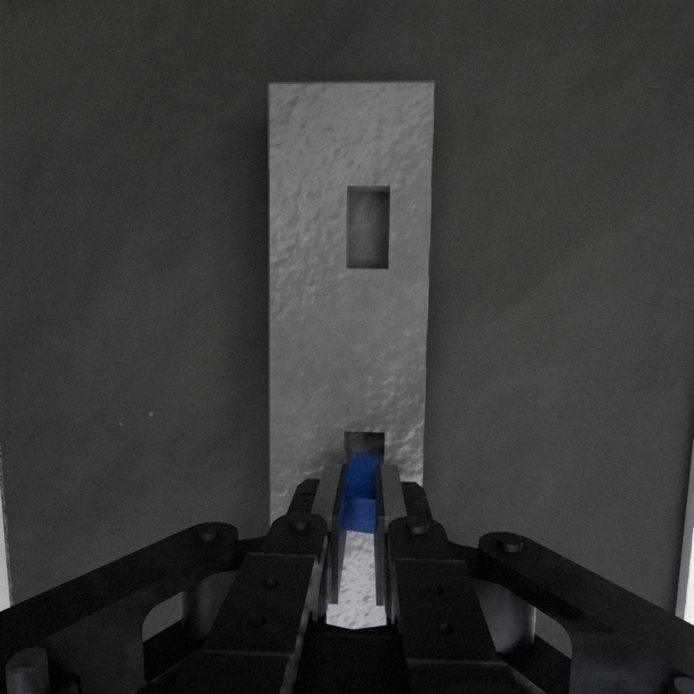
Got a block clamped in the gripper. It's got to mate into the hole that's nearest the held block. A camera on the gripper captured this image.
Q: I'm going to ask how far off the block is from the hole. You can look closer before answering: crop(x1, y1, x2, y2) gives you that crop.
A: crop(290, 380, 460, 550)
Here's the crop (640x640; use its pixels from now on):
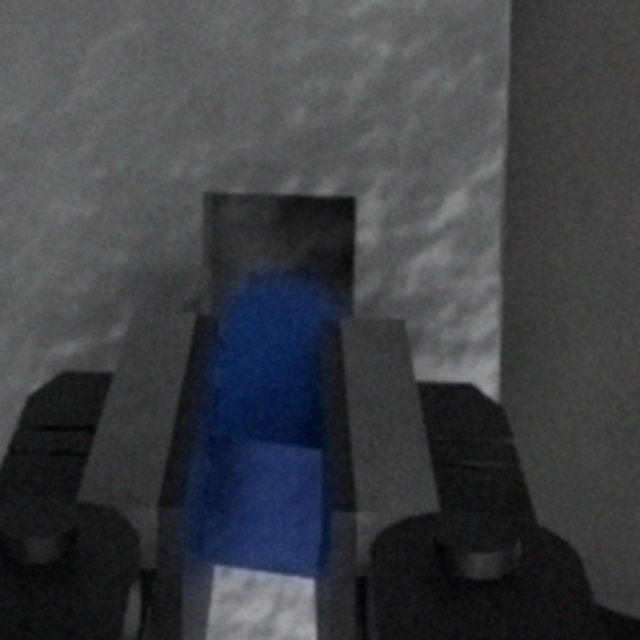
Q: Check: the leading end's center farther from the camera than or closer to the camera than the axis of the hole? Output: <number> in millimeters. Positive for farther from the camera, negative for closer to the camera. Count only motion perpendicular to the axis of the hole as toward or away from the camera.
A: +3.6
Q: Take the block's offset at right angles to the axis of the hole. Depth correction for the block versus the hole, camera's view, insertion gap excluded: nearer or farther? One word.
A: nearer
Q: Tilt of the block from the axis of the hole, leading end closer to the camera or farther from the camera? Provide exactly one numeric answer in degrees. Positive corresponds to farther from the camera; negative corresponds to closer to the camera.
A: +0.7
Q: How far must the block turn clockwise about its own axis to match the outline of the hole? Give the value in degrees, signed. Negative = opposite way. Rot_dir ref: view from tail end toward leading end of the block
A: -7.0
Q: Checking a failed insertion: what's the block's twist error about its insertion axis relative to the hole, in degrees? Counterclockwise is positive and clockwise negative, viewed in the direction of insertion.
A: -7.0°
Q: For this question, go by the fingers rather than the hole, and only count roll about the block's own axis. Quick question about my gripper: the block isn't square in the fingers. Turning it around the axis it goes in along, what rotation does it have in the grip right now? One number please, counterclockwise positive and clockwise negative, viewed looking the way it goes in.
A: -7.0°
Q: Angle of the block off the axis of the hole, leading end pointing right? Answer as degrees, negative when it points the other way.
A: -0.8
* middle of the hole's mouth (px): [277, 335]
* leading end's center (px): [271, 379]
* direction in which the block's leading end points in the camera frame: [0.05, -0.10, 0.99]
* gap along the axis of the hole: 0.6 mm
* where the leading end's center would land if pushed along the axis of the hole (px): [271, 376]
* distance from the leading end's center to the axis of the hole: 3.7 mm
